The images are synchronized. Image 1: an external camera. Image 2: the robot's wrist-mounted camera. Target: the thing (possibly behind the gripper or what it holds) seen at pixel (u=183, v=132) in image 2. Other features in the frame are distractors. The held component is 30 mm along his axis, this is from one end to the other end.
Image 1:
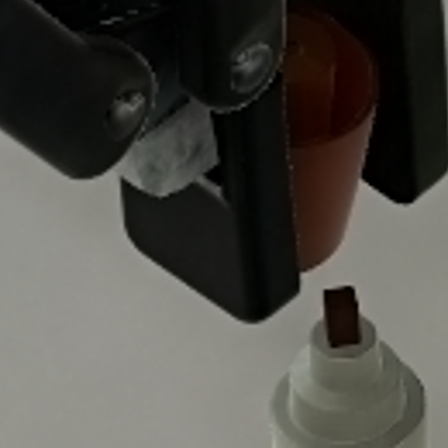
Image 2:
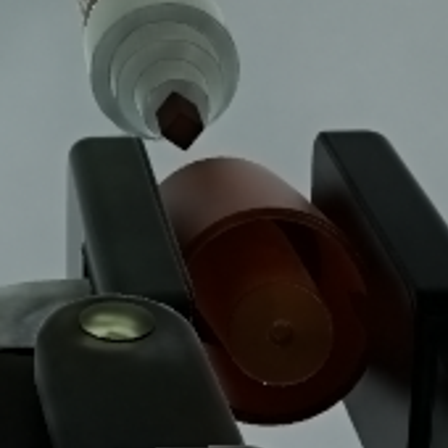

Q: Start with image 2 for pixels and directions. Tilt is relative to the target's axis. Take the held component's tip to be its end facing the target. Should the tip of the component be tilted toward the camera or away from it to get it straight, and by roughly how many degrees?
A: Toward the camera, 12°

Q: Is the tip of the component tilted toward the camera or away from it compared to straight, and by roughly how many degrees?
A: Away from the camera, 12°

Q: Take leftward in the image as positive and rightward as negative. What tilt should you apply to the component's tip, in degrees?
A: -5°

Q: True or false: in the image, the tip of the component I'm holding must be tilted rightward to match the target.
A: True

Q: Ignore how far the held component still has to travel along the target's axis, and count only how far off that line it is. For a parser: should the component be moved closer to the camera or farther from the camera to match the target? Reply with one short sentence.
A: It should be moved closer to the camera.
